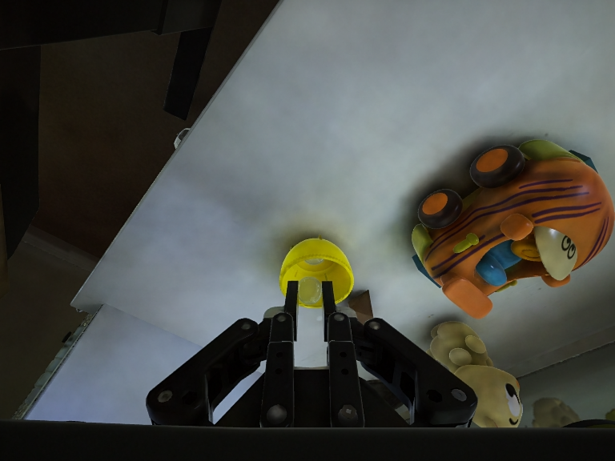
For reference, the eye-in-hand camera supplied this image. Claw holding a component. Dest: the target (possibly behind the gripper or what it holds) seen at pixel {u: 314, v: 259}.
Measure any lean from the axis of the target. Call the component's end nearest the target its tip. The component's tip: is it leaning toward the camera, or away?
away
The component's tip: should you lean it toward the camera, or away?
toward
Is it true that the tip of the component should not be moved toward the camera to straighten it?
No
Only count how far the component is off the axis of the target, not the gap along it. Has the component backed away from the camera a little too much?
No
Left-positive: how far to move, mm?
-4.8 mm
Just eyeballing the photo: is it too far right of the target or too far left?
It's too far left.
